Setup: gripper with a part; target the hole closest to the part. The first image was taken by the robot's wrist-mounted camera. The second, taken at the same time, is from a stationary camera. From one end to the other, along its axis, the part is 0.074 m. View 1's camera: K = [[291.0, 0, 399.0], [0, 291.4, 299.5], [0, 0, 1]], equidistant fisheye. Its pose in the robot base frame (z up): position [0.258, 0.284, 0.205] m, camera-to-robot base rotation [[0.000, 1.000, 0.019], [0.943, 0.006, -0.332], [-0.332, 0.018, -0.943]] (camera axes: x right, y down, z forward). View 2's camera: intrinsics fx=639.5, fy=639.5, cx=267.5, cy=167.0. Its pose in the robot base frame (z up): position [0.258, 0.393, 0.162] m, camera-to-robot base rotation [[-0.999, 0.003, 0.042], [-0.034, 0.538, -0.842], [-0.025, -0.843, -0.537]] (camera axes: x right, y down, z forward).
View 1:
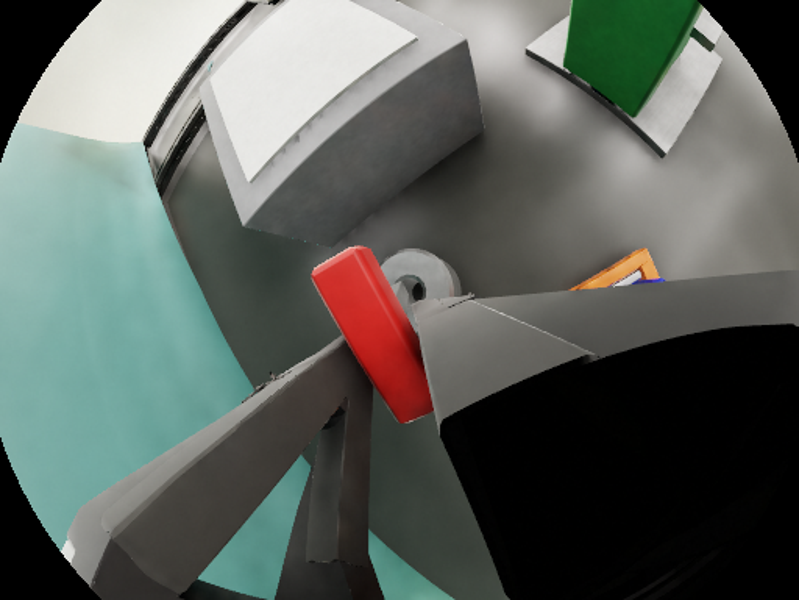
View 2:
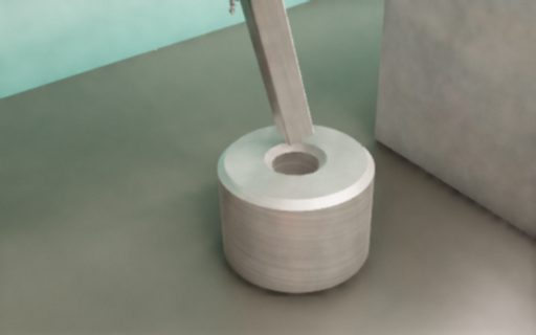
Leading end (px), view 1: (398, 291)
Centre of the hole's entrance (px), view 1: (408, 292)
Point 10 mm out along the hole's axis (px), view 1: (402, 292)
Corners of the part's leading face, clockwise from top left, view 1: (386, 288), (401, 280), (409, 295), (394, 302)
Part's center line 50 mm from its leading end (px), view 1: (388, 319)
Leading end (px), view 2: (296, 133)
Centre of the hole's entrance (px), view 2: (295, 158)
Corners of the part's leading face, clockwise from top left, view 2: (277, 131), (301, 118), (315, 135), (290, 148)
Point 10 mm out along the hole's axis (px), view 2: (295, 126)
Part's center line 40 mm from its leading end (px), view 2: (265, 15)
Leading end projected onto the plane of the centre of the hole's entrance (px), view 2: (296, 151)
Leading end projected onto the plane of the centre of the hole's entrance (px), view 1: (402, 291)
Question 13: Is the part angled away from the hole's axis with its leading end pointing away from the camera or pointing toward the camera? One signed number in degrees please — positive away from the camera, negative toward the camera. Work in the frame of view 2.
+16
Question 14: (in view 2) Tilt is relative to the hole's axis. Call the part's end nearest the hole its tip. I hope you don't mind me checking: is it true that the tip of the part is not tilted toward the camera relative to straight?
Yes
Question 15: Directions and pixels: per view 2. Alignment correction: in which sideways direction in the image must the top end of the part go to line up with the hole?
Right
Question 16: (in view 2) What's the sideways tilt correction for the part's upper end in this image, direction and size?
Right, 10°
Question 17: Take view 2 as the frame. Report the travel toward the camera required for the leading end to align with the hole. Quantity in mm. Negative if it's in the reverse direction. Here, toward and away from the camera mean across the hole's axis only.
+3.5
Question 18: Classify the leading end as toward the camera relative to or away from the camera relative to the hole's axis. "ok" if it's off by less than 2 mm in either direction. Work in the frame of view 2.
Away
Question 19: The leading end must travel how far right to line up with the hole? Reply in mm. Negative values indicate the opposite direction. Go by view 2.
-0.1
